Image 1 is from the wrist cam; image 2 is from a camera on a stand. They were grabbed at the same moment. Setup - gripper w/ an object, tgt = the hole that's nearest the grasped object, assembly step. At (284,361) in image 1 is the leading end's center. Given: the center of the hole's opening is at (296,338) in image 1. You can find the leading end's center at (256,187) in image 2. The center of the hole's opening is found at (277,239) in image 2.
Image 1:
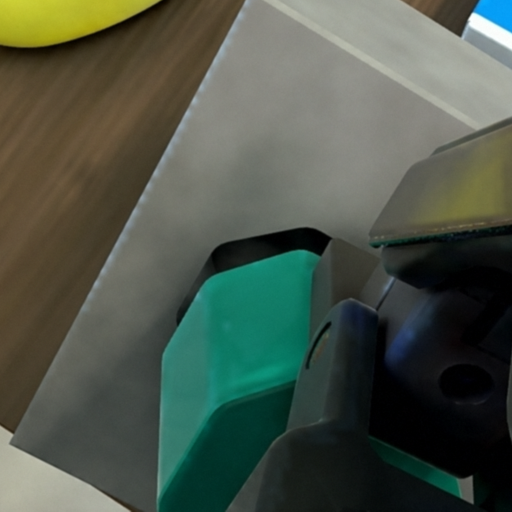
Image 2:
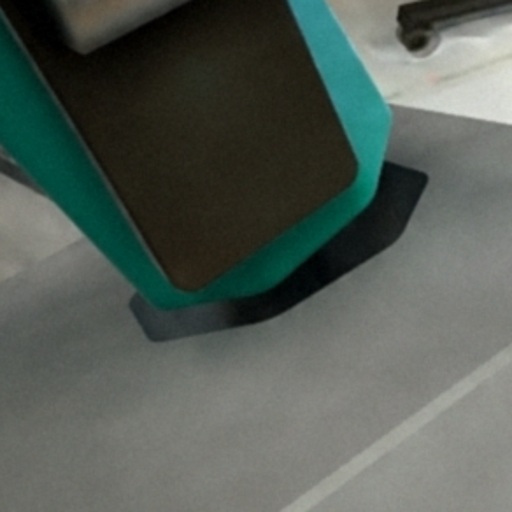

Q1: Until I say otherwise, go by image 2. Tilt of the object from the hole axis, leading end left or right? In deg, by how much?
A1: 9 degrees right
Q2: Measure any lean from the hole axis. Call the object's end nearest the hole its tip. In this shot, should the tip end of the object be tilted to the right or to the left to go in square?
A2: It should be tilted to the left.
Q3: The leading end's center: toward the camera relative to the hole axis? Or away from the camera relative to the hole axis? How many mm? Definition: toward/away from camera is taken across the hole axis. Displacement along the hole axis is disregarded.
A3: 0 mm
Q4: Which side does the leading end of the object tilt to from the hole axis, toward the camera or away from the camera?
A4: Away
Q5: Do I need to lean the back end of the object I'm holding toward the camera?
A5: No.
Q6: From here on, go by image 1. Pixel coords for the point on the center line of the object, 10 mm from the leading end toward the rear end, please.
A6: (291,392)
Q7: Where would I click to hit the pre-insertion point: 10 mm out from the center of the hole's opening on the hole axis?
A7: (285,371)
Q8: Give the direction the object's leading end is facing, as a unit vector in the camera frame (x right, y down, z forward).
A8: [-0.22, -0.34, 0.92]
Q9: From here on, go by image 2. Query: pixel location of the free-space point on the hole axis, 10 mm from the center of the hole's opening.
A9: (244,172)
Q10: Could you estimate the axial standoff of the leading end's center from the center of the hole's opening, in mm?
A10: 7
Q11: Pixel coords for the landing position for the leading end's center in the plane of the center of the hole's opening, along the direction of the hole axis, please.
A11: (280,236)
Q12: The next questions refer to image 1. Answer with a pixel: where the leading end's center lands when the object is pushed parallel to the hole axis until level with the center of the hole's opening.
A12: (292,337)
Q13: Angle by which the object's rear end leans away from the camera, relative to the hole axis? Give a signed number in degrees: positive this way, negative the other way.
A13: -10
